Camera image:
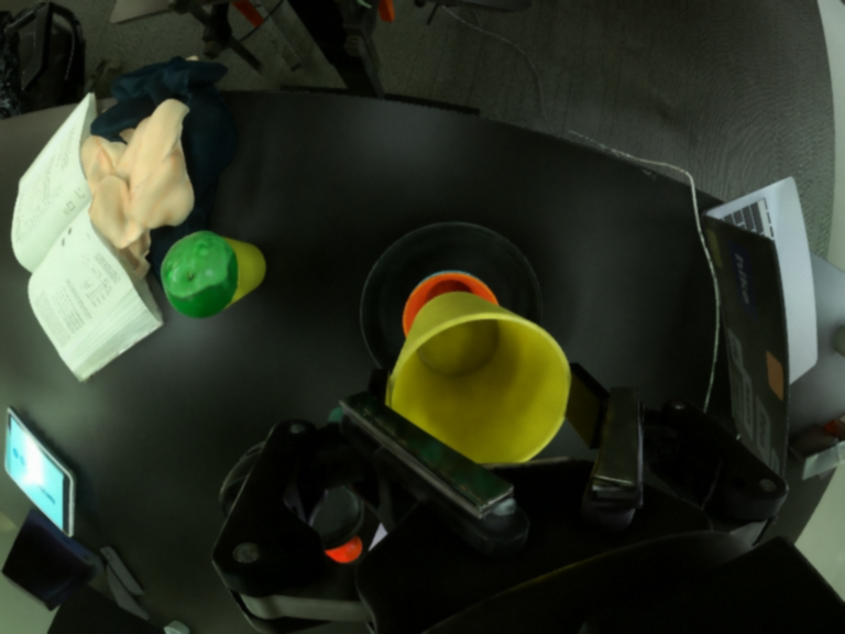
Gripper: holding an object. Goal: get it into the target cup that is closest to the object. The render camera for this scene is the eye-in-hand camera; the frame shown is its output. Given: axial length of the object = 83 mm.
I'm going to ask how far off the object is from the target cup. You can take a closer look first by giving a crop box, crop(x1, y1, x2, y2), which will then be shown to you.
crop(310, 180, 550, 420)
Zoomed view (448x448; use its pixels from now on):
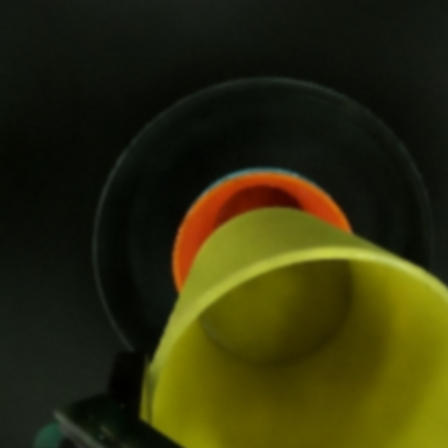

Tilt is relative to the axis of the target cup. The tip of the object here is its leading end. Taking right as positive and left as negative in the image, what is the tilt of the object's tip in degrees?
-5.8°

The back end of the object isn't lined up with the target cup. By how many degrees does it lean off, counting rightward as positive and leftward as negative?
+5.8°

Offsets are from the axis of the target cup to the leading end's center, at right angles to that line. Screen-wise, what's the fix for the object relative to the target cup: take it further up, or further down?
Take it further down on the screen.

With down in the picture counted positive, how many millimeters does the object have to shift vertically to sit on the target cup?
8 mm

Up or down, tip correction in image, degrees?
Down 5.8°

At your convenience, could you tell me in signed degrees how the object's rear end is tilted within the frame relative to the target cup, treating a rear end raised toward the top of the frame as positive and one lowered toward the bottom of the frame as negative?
-5.8°
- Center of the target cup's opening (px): (265, 264)
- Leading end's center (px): (272, 289)
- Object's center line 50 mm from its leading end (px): (297, 355)

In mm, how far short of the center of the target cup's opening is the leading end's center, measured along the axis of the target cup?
Unclear from nearly end-on: roughly 61 to 92 mm. A side view would help.
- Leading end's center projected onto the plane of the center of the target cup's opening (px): (267, 247)
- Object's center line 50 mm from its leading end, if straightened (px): (278, 337)
